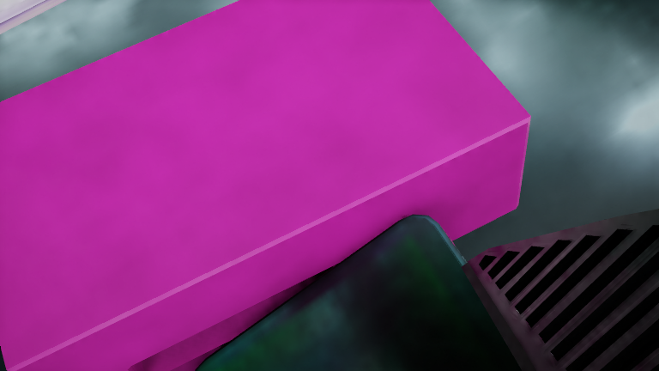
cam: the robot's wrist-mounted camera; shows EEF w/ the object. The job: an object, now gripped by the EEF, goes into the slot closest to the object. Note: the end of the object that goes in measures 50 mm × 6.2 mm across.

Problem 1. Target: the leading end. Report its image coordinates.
(308, 296)

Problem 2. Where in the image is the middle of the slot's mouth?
(277, 305)

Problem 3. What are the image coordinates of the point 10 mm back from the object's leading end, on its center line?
(330, 343)

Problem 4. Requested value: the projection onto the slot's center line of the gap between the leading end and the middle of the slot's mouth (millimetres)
0.5

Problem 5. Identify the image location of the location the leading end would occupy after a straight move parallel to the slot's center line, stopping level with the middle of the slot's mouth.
(306, 294)

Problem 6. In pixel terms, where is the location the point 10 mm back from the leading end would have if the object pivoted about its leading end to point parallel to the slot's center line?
(334, 345)

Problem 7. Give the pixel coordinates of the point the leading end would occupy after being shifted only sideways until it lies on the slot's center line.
(278, 307)

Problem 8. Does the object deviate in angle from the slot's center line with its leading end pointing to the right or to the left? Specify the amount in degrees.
2° right

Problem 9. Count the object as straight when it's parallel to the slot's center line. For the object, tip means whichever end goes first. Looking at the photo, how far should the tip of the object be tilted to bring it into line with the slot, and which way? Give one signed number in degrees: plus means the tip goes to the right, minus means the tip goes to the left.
-2°

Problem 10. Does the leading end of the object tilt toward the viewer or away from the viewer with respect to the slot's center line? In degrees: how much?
7° away

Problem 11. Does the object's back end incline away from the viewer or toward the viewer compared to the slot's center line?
toward

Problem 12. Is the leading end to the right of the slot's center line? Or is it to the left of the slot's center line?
right

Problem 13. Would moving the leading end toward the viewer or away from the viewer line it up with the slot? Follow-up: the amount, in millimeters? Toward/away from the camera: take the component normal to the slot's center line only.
1.4 mm toward

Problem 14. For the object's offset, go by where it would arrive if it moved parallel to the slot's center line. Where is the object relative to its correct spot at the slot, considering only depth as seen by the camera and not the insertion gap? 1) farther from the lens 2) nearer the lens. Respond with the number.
1

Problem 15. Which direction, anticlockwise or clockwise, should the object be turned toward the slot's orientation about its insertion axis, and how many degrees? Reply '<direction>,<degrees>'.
clockwise,19

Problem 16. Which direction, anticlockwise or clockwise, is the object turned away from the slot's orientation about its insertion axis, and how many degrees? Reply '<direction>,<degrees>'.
anticlockwise,19
